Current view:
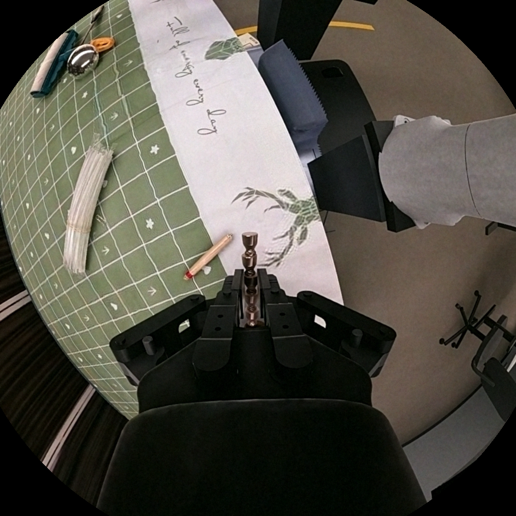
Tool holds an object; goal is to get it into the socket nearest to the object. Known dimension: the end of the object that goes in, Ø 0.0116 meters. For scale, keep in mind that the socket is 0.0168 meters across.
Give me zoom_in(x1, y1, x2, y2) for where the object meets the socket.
zoom_in(190, 280, 290, 380)
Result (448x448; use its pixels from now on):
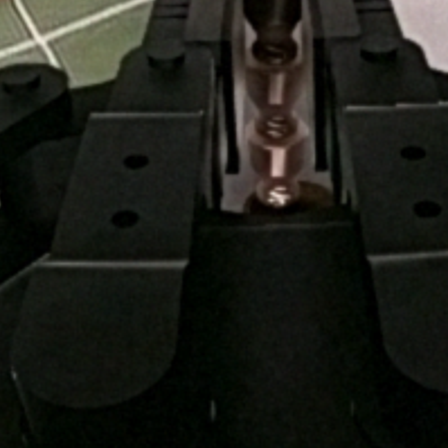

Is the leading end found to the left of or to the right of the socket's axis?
left

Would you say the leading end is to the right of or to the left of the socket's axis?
left

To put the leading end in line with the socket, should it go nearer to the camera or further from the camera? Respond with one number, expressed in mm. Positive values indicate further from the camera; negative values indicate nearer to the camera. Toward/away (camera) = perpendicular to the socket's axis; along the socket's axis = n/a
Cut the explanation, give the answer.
3

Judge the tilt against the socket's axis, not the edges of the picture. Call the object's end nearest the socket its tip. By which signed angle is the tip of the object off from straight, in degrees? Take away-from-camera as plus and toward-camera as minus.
+3°

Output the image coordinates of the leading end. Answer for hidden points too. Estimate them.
(278, 195)

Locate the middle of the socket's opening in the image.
(291, 207)

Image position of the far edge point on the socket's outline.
(290, 184)

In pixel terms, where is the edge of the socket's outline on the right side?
(333, 205)

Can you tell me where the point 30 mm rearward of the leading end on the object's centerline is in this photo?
(273, 64)

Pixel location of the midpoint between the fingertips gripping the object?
(272, 17)

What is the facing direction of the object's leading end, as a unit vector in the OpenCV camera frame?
[0.02, 0.94, 0.34]

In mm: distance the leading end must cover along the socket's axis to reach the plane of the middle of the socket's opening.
6 mm

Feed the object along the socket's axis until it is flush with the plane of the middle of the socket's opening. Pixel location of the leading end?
(280, 218)

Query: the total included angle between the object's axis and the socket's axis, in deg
3 deg

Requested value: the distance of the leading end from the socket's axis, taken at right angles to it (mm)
4 mm
